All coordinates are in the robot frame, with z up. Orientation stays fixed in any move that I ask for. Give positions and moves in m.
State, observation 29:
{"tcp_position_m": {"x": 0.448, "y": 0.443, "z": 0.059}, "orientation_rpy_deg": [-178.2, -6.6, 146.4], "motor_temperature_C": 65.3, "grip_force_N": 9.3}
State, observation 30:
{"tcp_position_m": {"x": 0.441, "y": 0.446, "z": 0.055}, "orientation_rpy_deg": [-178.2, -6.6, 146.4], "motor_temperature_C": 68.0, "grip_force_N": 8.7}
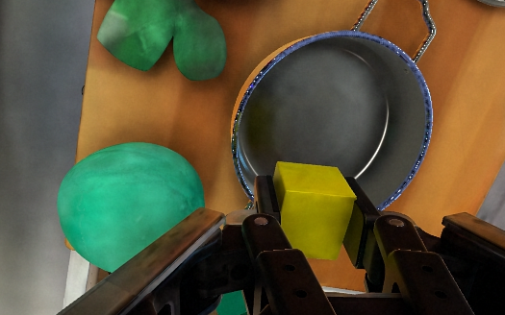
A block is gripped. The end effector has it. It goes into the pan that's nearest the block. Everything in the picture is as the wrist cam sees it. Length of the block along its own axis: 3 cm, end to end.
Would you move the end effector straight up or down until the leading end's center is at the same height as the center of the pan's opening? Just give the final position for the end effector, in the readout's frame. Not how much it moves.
{"x": 0.441, "y": 0.446, "z": 0.037}

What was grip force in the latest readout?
8.7 N
